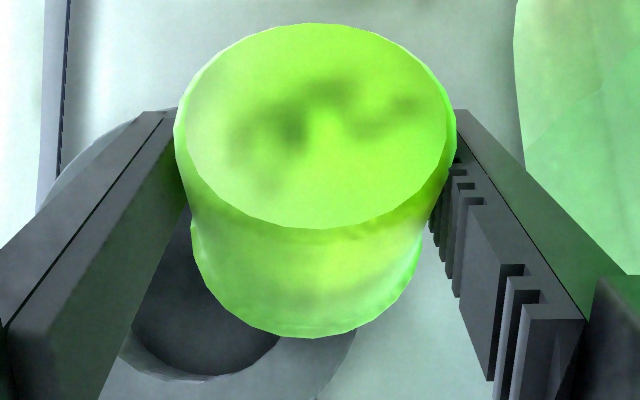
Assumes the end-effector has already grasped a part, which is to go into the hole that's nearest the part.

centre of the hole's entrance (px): [192, 269]
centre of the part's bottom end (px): [306, 230]
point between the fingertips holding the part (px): [305, 152]
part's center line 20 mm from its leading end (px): [303, 163]
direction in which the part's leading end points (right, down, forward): [0.00, 0.50, 0.87]

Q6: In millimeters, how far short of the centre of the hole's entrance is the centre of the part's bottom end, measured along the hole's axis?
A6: Hard to tell from nearly end-on: roughly 0 to 11 mm. A look from the side would help.
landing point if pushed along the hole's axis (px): [307, 235]
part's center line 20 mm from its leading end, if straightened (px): [301, 207]

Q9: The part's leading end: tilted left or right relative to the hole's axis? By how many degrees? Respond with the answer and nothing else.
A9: left, 1°

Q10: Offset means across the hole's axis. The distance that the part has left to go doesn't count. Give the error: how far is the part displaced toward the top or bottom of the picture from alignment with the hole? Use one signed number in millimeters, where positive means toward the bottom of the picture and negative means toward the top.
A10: -5.7 mm

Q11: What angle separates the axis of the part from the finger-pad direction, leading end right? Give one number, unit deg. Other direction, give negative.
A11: 0

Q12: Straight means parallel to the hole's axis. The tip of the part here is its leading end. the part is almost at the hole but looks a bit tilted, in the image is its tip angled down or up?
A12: its tip is angled down.
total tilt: 18°
